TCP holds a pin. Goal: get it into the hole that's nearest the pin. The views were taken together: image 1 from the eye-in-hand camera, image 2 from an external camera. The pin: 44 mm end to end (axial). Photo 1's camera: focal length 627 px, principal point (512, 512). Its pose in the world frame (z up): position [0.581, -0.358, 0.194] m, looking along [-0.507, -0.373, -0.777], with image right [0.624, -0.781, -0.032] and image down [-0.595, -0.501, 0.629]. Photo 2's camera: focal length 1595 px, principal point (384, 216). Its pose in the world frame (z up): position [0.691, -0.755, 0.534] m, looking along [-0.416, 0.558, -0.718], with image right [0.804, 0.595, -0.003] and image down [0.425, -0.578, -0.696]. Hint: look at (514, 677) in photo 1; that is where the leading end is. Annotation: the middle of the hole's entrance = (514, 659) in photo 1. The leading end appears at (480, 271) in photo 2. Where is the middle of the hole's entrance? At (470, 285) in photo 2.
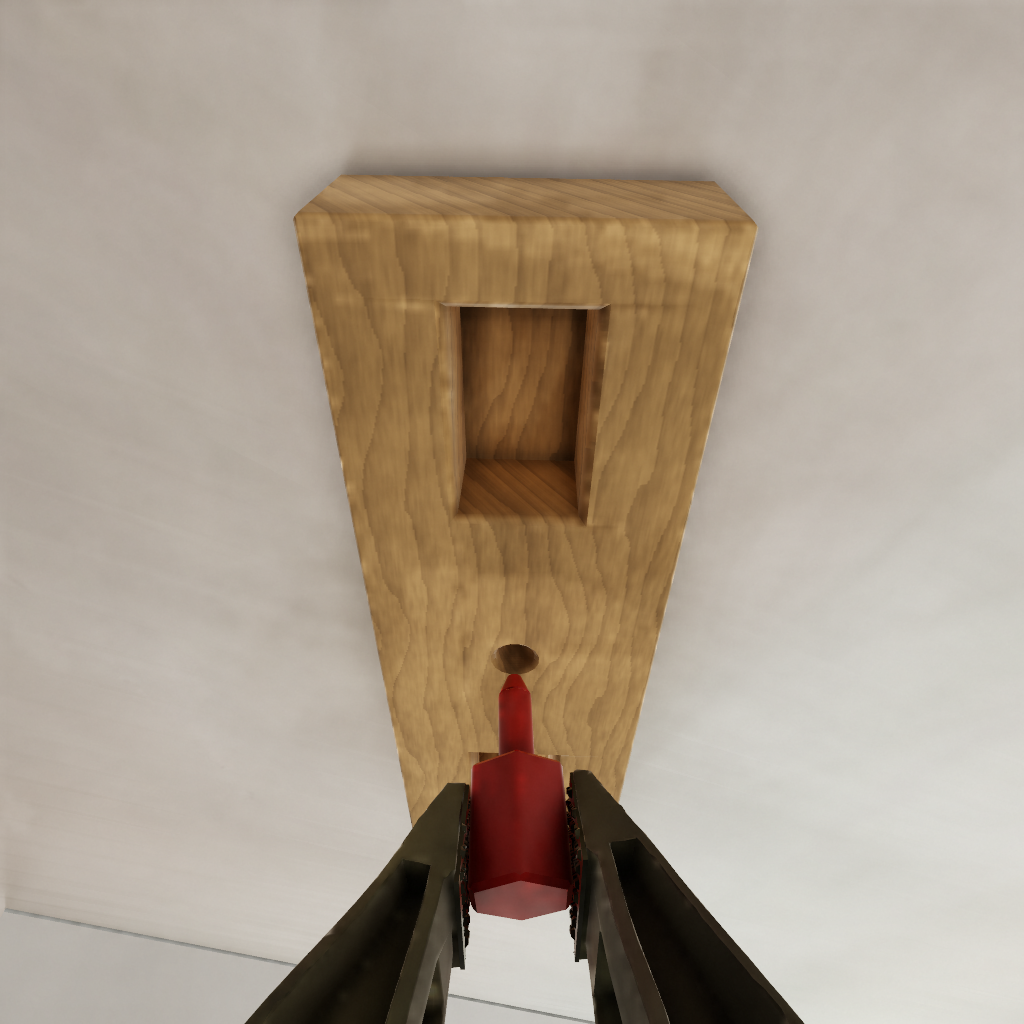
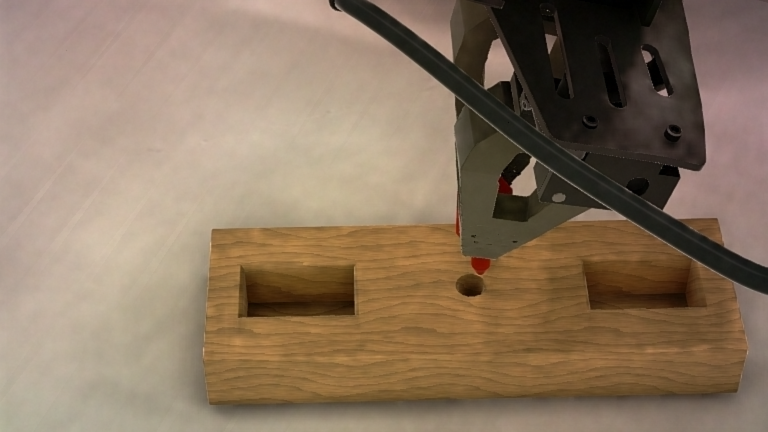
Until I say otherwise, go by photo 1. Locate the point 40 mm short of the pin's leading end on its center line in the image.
(520, 875)
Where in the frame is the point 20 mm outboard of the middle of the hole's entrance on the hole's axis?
(512, 738)
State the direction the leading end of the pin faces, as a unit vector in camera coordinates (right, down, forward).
[-0.02, -0.63, 0.77]
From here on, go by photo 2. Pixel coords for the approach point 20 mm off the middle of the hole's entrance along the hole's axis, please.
(472, 247)
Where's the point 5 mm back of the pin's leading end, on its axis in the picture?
(480, 263)
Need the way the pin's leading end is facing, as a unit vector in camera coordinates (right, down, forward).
[0.01, 0.65, 0.76]
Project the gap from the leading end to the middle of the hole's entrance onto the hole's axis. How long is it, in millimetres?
7 mm
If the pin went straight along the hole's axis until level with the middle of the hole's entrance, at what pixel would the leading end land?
(479, 285)
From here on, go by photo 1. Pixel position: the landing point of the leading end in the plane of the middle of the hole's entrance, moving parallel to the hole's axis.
(515, 651)
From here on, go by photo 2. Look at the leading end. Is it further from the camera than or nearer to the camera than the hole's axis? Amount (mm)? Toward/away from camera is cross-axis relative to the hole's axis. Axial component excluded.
0 mm
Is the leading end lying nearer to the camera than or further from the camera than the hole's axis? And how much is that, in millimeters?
0 mm
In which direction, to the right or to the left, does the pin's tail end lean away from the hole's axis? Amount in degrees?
0.0°
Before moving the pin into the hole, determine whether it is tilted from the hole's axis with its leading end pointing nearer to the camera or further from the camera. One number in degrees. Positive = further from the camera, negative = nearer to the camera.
+3.2
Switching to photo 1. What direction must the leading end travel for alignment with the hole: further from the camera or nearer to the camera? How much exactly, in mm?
Further, 3 mm
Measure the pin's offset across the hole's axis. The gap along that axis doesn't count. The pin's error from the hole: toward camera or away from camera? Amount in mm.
Toward camera, 3 mm.
